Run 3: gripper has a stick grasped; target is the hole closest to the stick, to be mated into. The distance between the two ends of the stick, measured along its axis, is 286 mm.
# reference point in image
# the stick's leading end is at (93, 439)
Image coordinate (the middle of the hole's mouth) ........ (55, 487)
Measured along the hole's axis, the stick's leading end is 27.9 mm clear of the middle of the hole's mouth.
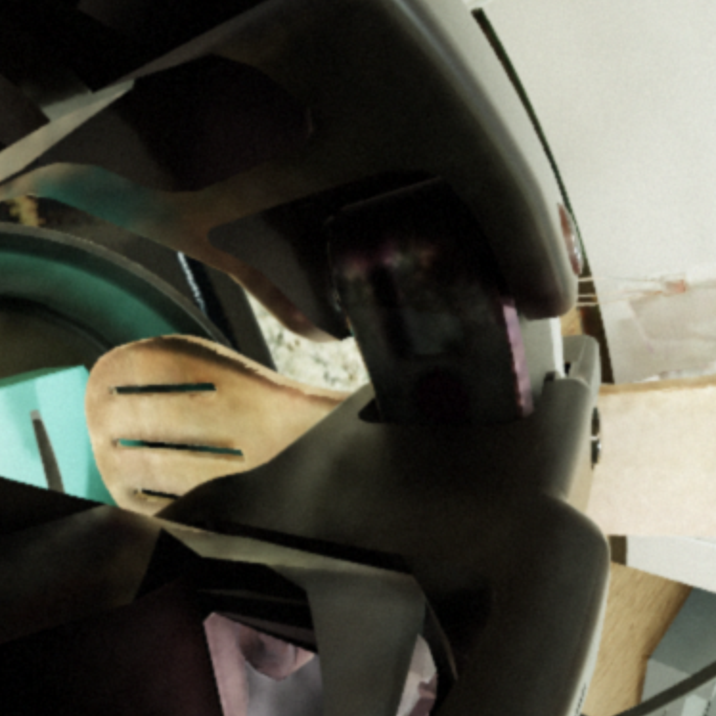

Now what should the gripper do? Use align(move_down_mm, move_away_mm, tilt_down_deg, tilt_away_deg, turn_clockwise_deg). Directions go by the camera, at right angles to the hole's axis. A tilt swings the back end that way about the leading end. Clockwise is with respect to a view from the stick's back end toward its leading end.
align(18.4, 7.0, 1, 0, 0)
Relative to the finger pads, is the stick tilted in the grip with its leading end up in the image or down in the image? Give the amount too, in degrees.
0 deg
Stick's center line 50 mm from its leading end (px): (207, 447)
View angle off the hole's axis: 31 deg
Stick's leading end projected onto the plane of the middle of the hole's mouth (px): (49, 434)
